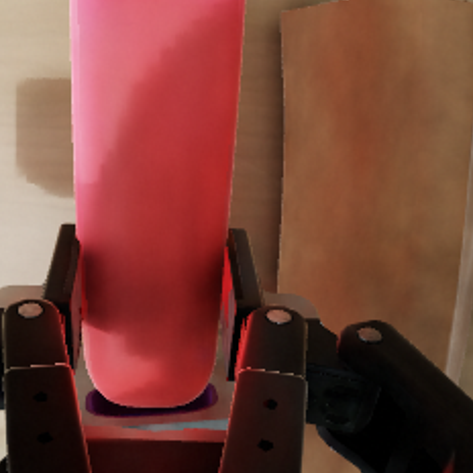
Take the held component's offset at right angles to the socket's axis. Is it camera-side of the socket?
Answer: Yes.

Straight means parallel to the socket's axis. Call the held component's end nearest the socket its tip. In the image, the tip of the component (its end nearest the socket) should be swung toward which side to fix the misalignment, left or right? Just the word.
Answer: right

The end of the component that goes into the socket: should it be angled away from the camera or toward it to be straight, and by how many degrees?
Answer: Toward the camera, 2.7°
